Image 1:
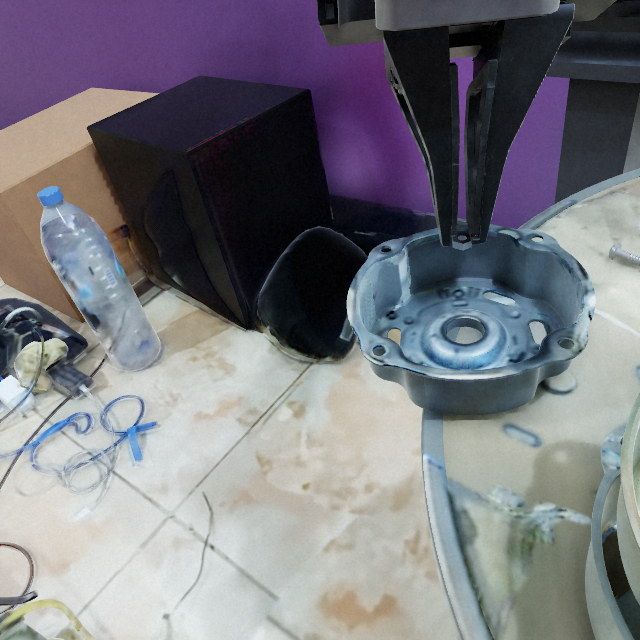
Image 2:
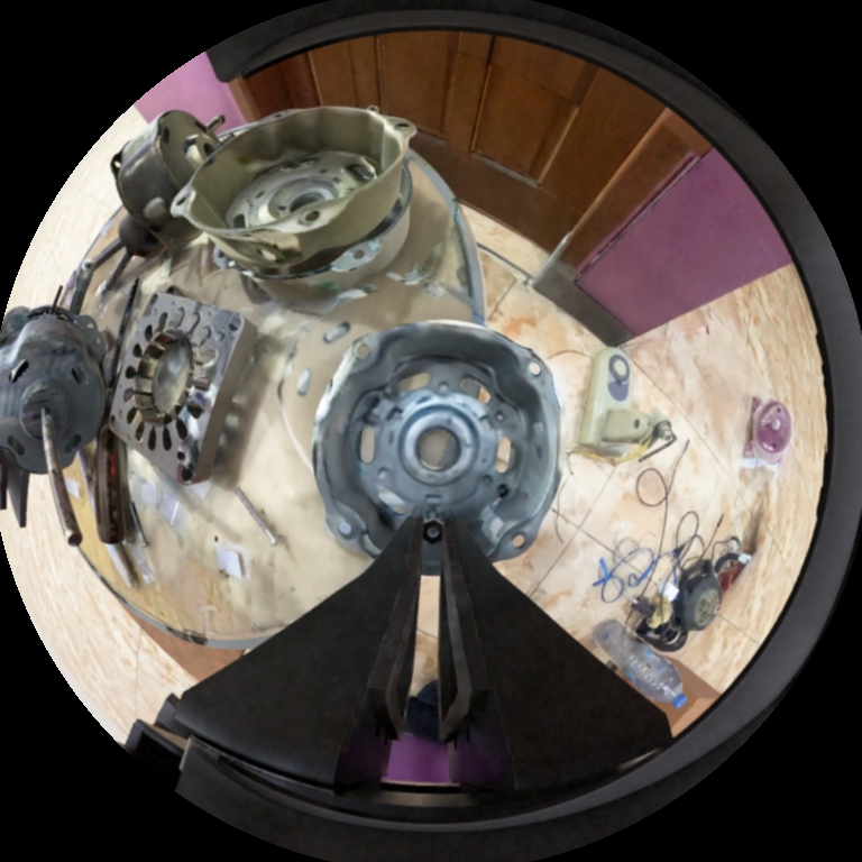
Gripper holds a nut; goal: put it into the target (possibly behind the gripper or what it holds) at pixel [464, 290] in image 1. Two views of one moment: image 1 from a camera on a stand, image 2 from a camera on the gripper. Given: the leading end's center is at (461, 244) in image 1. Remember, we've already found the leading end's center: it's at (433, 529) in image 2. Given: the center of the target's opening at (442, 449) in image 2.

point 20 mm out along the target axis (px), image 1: (464, 245)
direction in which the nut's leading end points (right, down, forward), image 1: [0.11, 0.75, 0.65]
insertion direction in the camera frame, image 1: [0.17, 0.74, 0.65]
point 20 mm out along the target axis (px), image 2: (448, 451)
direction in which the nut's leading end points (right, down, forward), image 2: [0.02, 0.03, 1.00]
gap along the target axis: 2.4 mm
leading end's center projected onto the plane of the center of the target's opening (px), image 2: (432, 527)
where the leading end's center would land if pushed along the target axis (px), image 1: (461, 249)
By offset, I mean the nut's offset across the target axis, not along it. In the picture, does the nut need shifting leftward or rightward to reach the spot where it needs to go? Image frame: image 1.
It needs shifting rightward.
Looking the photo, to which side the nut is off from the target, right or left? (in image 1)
Left
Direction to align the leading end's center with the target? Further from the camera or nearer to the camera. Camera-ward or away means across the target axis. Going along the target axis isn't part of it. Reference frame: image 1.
nearer
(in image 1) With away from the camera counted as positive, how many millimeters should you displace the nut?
-26.5 mm
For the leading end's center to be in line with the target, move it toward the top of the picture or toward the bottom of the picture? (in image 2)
up
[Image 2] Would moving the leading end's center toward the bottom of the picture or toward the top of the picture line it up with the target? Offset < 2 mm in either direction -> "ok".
up
